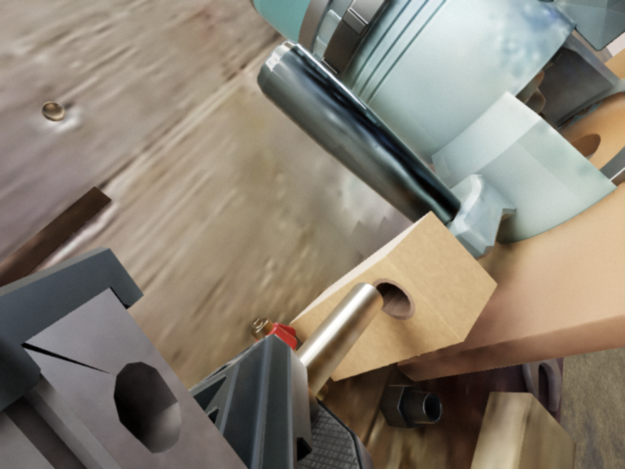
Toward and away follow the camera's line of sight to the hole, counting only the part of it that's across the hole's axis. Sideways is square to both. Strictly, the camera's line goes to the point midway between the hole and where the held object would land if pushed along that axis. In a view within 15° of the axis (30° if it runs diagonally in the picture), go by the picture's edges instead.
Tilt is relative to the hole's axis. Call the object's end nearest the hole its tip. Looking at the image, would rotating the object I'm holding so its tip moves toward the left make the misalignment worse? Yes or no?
Yes

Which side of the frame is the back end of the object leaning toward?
Right

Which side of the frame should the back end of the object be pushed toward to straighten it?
Left

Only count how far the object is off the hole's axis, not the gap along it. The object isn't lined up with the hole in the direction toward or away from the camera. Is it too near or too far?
Too near

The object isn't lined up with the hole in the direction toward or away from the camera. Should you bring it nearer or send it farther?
Farther

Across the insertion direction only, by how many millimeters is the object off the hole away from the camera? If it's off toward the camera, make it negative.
-5.1 mm

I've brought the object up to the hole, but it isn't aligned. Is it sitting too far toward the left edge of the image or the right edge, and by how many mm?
The left edge, 7.0 mm

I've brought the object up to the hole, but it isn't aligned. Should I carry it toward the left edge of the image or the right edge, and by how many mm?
The right edge, 7.0 mm
